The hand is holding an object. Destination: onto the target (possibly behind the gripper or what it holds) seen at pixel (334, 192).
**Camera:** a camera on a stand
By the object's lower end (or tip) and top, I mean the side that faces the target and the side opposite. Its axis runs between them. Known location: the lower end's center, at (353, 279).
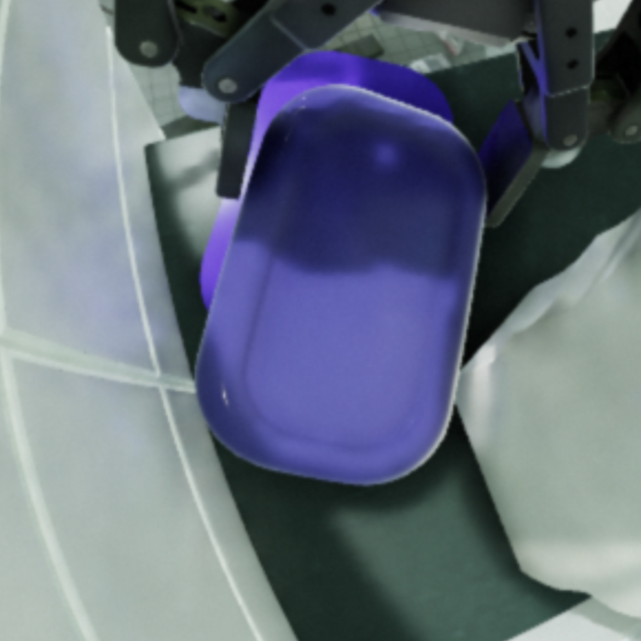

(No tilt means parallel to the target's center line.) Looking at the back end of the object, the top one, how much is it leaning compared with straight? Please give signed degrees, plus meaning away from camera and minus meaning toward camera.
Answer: -7°

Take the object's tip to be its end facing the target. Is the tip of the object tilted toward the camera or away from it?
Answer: away

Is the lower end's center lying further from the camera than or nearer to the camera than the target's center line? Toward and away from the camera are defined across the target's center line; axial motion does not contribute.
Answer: Nearer

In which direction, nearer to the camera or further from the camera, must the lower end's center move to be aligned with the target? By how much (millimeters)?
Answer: 33 mm further

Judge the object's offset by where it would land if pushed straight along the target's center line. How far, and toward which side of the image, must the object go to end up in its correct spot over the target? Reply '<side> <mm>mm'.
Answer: left 7mm

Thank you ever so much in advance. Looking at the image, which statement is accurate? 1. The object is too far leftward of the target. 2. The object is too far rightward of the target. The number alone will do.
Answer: 2

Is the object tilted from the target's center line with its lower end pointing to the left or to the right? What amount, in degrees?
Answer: 13° left
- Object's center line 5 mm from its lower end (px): (358, 278)
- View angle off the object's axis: 16°
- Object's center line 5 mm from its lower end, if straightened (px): (354, 275)
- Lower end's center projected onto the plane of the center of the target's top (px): (351, 292)
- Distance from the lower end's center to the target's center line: 33 mm
